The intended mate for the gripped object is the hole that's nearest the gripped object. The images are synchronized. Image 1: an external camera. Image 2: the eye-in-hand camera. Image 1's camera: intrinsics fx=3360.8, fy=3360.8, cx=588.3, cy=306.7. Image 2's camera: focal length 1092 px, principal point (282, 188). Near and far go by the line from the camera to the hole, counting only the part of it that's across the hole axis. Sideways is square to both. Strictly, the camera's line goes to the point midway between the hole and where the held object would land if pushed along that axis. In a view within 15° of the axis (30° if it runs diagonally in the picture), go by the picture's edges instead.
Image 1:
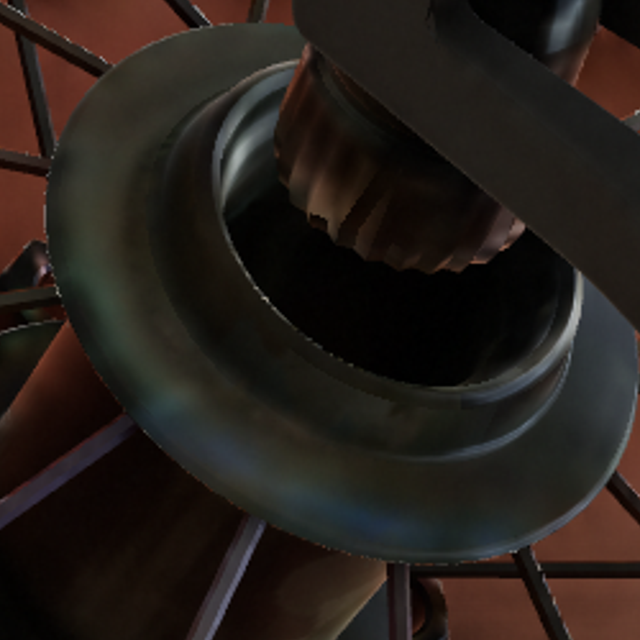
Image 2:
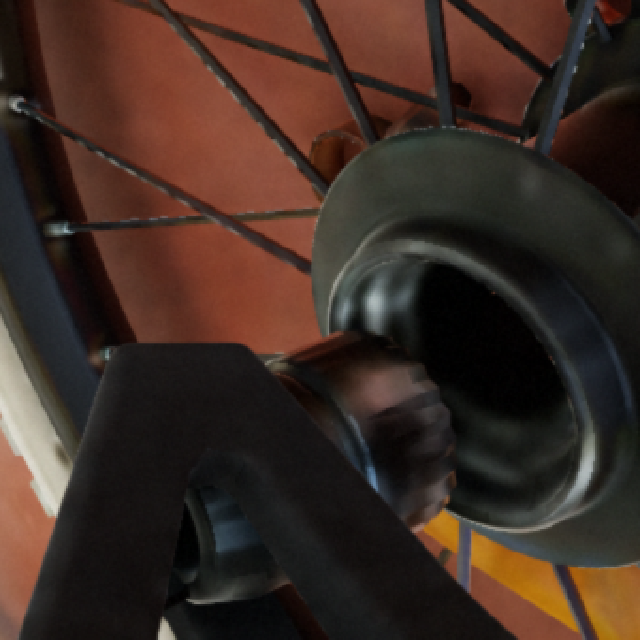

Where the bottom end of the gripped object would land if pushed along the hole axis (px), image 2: (426, 396)
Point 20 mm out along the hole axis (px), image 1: (495, 90)
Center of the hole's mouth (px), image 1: (396, 223)
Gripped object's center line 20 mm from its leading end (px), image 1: (464, 19)
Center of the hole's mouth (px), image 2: (444, 391)
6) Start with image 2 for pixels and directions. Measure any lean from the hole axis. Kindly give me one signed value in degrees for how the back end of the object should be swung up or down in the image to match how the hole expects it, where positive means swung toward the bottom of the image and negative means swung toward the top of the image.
+12°
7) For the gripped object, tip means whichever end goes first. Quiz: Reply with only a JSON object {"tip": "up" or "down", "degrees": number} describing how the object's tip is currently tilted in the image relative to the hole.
{"tip": "down", "degrees": 12}
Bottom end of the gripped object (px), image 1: (395, 188)
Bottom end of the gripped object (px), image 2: (394, 421)
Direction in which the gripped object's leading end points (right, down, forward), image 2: [0.80, -0.21, 0.56]
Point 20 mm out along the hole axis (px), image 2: (331, 482)
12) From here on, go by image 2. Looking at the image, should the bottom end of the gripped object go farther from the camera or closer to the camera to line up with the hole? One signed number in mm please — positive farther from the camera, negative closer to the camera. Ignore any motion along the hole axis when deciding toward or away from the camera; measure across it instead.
-3
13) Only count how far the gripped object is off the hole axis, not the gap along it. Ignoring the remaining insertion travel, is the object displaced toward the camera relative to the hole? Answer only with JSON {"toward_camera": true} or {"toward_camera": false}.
{"toward_camera": false}
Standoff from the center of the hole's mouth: 6 mm
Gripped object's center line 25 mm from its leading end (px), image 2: (215, 499)
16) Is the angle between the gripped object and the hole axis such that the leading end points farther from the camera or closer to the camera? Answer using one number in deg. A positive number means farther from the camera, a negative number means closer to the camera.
0
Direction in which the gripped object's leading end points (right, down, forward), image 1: [-0.32, 0.69, 0.65]
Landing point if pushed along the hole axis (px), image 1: (367, 228)
